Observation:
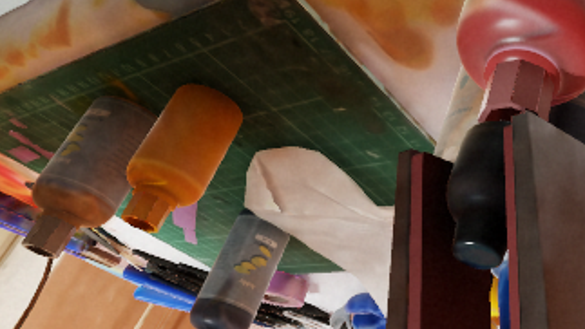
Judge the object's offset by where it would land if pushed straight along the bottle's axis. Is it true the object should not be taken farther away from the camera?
Yes
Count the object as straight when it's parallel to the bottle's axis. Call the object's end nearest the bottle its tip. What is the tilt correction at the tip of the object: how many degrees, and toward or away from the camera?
5° toward the camera
